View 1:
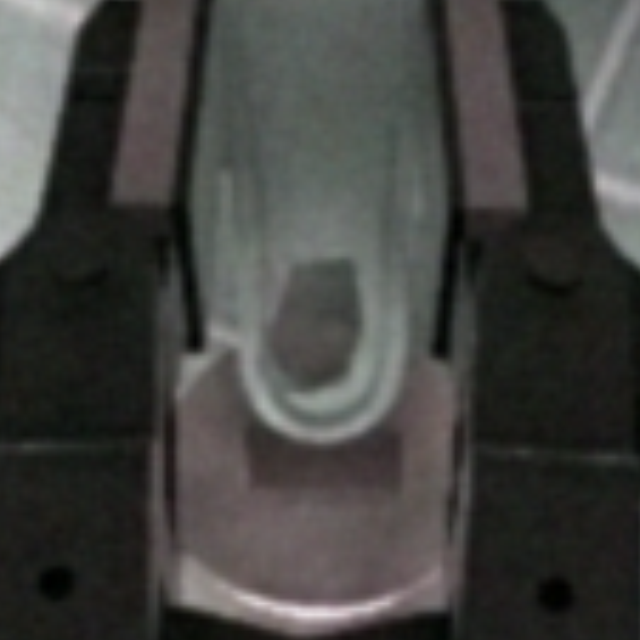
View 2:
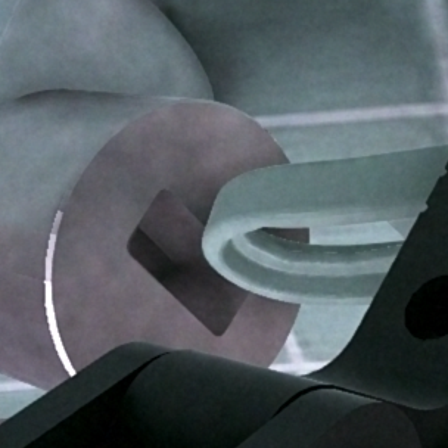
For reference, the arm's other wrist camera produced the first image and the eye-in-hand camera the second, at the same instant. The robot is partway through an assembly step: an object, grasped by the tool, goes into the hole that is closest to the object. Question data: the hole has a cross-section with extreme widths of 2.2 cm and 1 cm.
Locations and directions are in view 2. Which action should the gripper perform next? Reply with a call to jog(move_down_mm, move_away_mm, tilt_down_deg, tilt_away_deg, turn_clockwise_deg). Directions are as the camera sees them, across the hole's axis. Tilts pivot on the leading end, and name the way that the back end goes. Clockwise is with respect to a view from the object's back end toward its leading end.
jog(3.3, -1.2, 13, -7, 2)
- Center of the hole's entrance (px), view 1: (323, 459)
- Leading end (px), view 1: (320, 424)
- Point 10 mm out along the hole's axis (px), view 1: (322, 422)
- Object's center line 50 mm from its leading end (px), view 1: (320, 101)
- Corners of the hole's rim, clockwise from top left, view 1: (242, 424), (407, 428), (406, 495), (236, 490)
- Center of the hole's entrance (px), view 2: (192, 264)
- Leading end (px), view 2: (220, 244)
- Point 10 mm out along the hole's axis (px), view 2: (242, 275)
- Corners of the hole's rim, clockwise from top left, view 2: (164, 184), (257, 281), (219, 340), (121, 246)
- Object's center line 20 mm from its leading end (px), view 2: (343, 232)
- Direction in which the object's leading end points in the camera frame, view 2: [-0.83, 0.09, 0.55]
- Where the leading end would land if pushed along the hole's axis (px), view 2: (204, 241)
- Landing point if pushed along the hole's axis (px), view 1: (320, 436)
